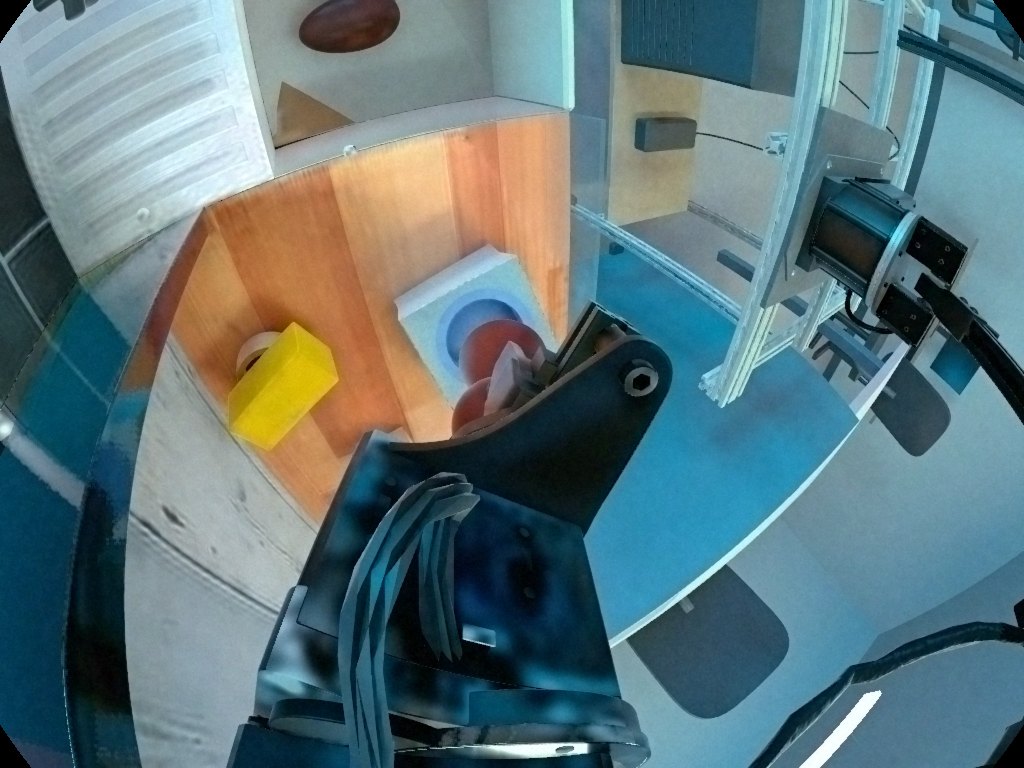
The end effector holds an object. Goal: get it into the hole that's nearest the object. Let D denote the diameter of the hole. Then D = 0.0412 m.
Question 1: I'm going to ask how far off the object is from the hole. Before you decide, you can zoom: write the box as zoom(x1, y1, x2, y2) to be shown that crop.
zoom(420, 260, 600, 440)
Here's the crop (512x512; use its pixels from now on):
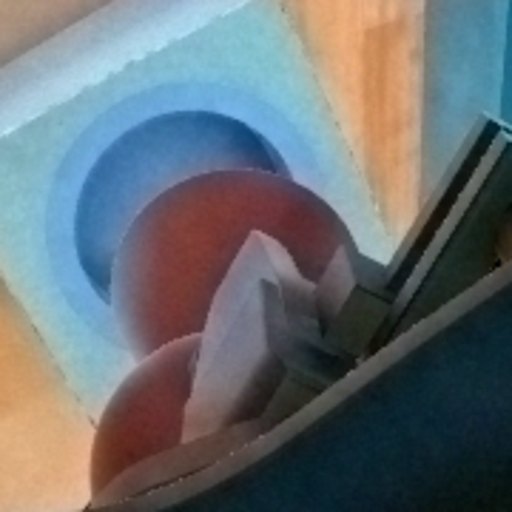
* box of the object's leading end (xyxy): [111, 166, 363, 402]

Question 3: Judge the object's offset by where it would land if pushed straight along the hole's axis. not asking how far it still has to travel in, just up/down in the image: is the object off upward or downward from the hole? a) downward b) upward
a
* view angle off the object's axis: 21°

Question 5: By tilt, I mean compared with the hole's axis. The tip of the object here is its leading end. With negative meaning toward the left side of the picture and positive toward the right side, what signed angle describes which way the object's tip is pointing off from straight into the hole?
+15°
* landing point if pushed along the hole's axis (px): [190, 234]
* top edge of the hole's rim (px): [187, 110]
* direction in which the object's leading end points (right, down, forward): [0.00, -0.40, 0.91]

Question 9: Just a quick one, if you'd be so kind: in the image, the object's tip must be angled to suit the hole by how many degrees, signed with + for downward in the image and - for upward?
+4°

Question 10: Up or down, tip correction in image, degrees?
Down 4°
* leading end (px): [238, 289]
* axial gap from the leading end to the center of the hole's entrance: 34.7 mm
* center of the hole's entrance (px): [189, 224]
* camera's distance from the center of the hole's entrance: 21.5 cm
